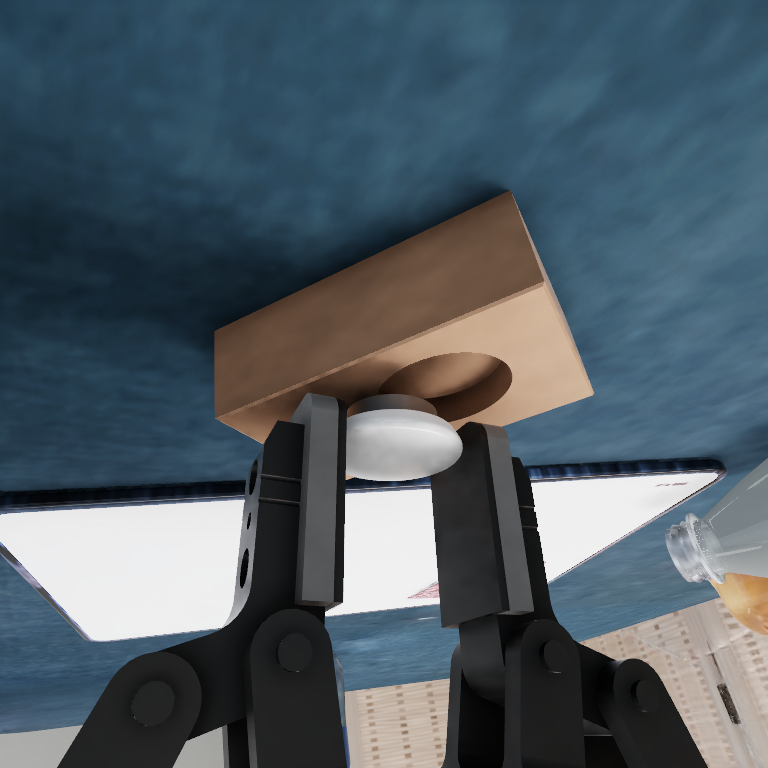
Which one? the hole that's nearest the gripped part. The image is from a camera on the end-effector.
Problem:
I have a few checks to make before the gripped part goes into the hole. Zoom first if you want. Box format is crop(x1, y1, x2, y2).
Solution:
crop(200, 250, 600, 650)
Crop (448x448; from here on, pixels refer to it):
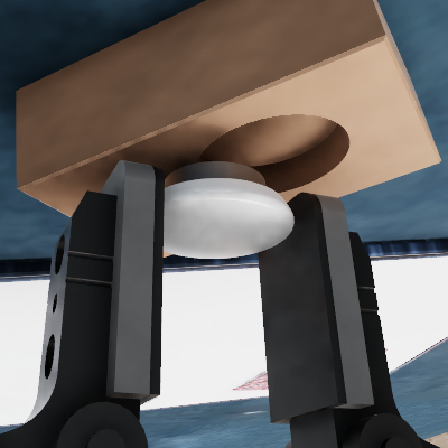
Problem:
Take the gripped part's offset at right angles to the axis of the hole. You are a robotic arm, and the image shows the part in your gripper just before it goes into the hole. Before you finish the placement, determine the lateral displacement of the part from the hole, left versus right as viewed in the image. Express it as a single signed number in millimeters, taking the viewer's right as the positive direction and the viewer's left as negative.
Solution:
-12 mm
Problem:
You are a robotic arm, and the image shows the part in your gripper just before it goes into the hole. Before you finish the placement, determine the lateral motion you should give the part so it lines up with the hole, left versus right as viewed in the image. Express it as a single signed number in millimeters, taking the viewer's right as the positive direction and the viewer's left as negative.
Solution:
+12 mm
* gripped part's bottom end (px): [214, 186]
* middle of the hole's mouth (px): [273, 159]
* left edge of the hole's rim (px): [197, 174]
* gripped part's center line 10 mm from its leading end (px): [215, 235]
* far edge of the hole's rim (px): [277, 193]
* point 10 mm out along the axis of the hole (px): [283, 205]
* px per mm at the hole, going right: 5.2
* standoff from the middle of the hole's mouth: 4 mm
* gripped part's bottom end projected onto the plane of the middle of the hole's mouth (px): [211, 167]
